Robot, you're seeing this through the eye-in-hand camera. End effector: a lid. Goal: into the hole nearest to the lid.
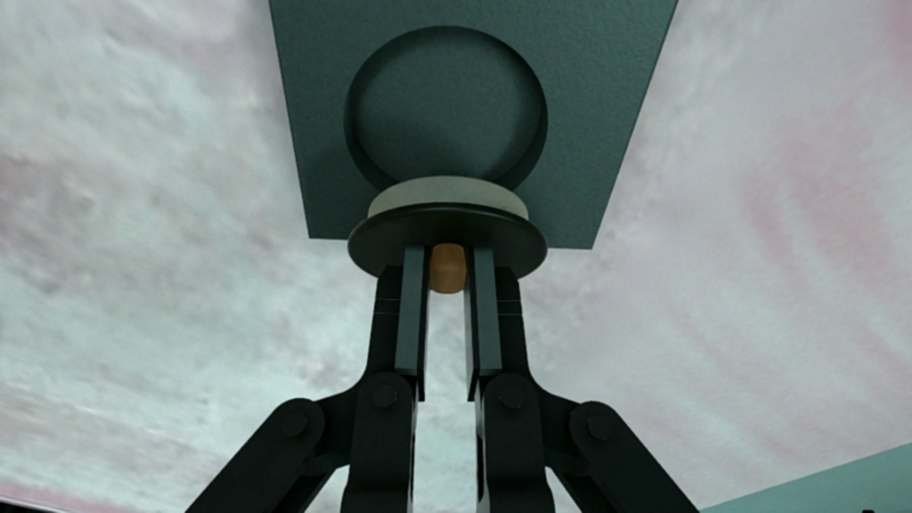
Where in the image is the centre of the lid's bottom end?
(448, 218)
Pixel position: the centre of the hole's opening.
(446, 133)
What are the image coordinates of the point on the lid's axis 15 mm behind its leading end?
(447, 262)
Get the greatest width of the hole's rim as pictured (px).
205
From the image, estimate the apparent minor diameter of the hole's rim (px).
188
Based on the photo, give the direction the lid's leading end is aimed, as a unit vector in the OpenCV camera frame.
[0.00, -0.92, 0.40]
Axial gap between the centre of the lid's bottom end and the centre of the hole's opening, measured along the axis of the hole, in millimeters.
13.2 mm
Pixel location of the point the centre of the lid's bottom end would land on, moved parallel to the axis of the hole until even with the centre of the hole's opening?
(447, 193)
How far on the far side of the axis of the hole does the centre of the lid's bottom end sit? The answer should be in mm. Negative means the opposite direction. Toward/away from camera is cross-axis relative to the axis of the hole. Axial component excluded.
22.0
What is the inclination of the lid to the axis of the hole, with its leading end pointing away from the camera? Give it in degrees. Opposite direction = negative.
-24
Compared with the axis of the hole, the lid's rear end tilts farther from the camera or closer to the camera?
farther
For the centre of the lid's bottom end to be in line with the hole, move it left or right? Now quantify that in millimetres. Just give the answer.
0.1 mm left
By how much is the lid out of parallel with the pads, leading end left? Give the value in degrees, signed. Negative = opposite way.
0
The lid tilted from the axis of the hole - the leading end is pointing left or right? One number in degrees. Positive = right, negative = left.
2
